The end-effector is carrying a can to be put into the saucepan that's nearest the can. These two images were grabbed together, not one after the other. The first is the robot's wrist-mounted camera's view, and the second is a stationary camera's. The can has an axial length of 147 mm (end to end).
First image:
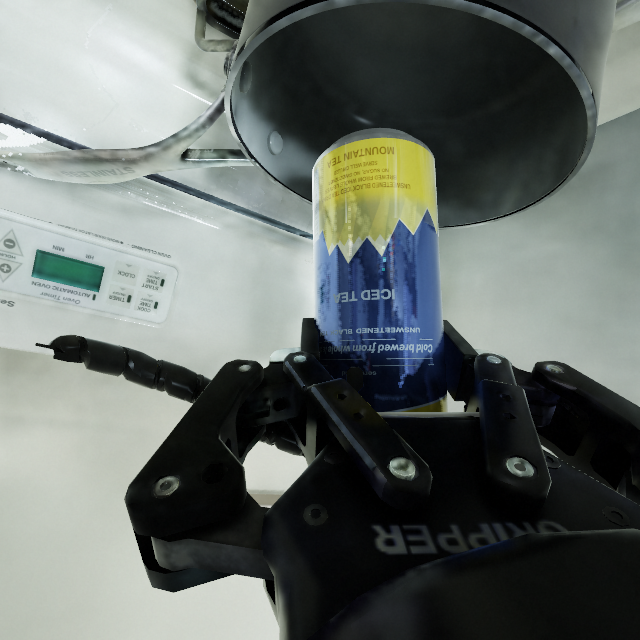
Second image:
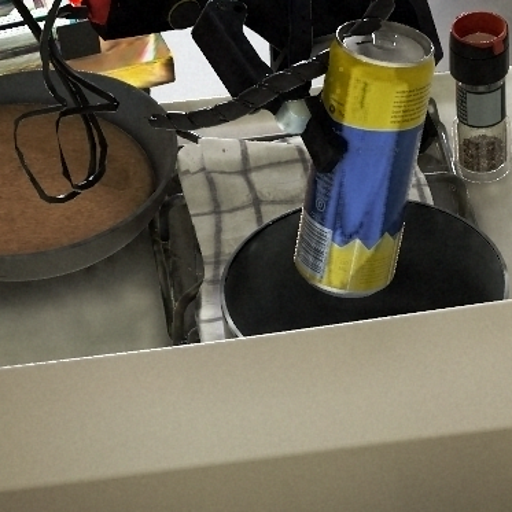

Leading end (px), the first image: [371, 159]
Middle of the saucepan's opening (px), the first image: [390, 161]
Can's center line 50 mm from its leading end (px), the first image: [374, 260]
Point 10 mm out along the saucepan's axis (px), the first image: [386, 180]
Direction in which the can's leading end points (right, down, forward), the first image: [-0.01, -0.99, 0.11]
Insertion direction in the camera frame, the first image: [0.22, -0.97, 0.09]
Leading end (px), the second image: [342, 275]
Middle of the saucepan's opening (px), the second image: [364, 283]
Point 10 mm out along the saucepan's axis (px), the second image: [363, 269]
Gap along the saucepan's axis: 5.4 mm
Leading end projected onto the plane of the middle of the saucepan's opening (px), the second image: [342, 283]
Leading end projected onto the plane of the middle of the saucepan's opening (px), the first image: [373, 148]

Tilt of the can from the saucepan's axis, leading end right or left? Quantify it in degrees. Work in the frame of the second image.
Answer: Left, 10 degrees

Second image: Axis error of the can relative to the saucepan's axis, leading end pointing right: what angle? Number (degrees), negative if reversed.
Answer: -10

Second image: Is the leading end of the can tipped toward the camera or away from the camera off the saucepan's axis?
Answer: Toward

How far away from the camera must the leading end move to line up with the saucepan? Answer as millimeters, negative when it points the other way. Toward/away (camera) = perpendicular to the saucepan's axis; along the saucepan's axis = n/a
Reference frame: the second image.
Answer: -0.7

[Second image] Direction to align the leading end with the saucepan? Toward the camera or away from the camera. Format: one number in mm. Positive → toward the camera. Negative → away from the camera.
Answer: 0.7

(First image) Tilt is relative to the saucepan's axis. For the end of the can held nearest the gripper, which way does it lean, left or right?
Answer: right

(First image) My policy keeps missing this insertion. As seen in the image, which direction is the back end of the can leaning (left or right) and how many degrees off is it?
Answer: Right, 13 degrees

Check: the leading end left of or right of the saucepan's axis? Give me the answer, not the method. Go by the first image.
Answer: Left

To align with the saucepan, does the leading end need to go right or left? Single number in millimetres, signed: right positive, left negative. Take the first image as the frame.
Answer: 9.3
